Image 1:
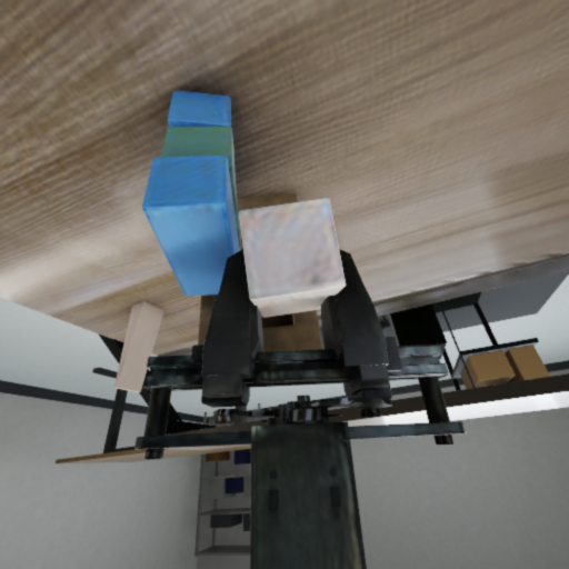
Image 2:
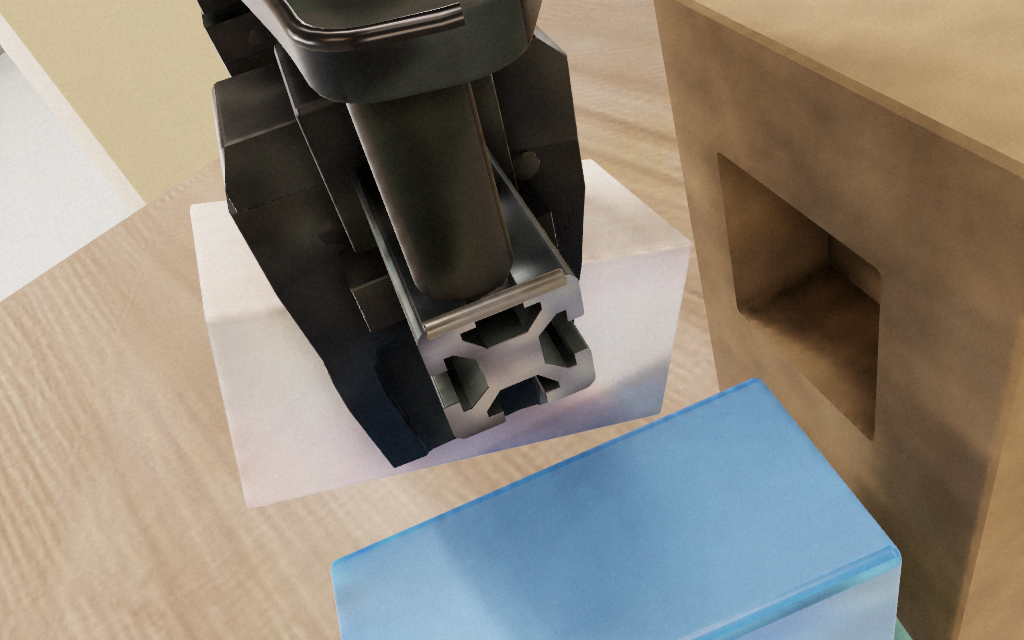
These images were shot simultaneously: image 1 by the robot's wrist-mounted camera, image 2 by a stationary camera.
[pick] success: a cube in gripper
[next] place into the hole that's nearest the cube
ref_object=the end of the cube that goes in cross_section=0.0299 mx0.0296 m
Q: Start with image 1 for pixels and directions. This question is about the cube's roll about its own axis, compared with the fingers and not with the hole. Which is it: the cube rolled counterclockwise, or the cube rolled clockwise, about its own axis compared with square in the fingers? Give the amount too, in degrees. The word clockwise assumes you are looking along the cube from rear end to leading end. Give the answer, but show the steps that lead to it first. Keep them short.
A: Across its leading end, its midline runs from [258, 289] to [315, 280]
Square in the fingers, that would run from [258, 286] to [316, 283]
So it's rolled about 6° counterclockwise
=> 6° counterclockwise
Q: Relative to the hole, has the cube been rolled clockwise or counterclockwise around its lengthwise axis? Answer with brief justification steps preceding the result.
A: Across its leading end, its midline runs from [258, 289] to [315, 280]
Matched to the hole, that would run from [258, 288] to [316, 282]
So it's rolled about 2° counterclockwise
=> Counterclockwise
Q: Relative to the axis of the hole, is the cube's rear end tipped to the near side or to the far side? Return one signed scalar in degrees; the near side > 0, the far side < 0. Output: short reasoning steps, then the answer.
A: If it were straight, the cube would be seen about 32° from end-on
It's seen about 11° from end-on
Its rear end leans 32 - 11 = 21° to the near side, so its leading end points to the far side
=> +21
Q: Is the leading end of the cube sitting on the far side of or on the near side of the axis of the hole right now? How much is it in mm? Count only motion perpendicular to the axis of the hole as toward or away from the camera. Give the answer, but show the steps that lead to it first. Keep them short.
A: Image 1: leading end at [287, 285], hole at [261, 300]
Image 2: leading end at [625, 283], hole at [794, 295]
Let g be the gap along the axis, d the offset away from image 1's camera, and s the offset to the right in image 1
s ≈ 14.8 mm
In image 1 it looks 5.0 mm out along the axis: 0.49 g + 0.87 d - 0.08 s = 5.0
In image 2 it looks 20.4 mm out along the axis: 0.92 g + 0.29 d + 0.27 s = 20.4
Solving: g = 19.0 mm, d = -3.6 mm
=> 3.6 mm to the near side
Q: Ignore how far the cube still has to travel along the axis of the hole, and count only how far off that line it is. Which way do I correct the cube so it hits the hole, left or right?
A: left
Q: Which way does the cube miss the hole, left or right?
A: right
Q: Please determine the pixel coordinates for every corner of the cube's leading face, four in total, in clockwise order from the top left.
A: [255, 261], [311, 253], [320, 309], [262, 318]
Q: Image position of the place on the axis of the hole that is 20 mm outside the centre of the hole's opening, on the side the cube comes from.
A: [257, 282]
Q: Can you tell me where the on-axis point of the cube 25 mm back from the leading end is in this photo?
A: [286, 274]
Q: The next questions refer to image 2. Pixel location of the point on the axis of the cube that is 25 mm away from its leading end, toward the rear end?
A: [472, 311]
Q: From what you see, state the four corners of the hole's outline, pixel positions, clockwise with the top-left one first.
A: [716, 150], [881, 271], [873, 444], [737, 311]
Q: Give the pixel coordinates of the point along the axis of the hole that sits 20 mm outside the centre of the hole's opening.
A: [673, 358]
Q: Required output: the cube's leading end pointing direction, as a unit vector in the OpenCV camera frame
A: [0.93, -0.18, 0.33]
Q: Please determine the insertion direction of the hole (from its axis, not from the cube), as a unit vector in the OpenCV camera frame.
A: [0.89, -0.45, 0.08]
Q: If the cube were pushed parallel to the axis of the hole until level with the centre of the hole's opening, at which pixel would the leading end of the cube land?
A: [733, 228]
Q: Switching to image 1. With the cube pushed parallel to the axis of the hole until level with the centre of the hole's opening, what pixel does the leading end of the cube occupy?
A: [288, 303]
